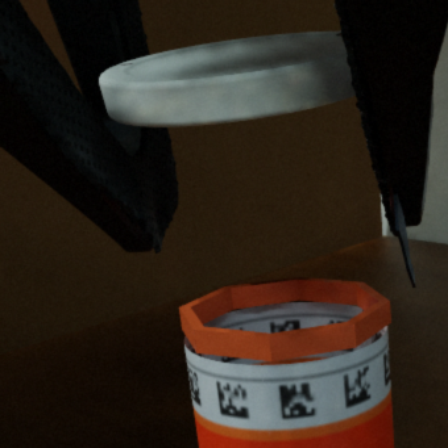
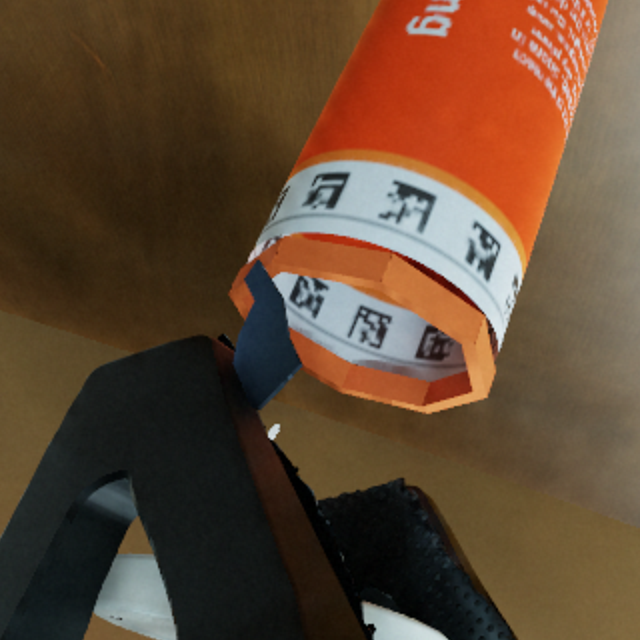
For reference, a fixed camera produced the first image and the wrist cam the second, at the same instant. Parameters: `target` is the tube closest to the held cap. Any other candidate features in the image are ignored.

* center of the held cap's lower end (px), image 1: (250, 94)
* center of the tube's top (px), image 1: (285, 304)
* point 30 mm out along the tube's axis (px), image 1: (263, 77)
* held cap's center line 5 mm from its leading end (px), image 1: (241, 53)
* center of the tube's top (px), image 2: (357, 344)
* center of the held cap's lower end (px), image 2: (276, 606)
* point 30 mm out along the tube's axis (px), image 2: (247, 617)
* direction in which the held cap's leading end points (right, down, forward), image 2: [0.23, -0.94, 0.25]
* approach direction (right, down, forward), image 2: [0.36, -0.90, 0.24]
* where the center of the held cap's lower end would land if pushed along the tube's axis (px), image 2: (377, 352)
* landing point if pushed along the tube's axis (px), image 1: (272, 307)
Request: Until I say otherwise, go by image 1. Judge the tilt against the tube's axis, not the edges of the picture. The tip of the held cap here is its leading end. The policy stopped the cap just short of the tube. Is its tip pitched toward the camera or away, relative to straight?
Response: Its tip is pitched away from the camera.
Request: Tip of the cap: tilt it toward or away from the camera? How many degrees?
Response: Toward, 5°
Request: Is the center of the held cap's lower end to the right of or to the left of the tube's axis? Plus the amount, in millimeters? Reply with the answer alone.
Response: 1.8 mm left
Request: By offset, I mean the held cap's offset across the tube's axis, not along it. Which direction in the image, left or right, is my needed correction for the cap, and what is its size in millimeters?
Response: Right, 1.8 mm
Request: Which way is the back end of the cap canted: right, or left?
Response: It's canted left.
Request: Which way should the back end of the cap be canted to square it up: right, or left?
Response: It should be canted right.
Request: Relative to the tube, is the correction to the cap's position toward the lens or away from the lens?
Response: Away from the lens
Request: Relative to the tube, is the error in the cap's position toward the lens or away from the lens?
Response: Toward the lens
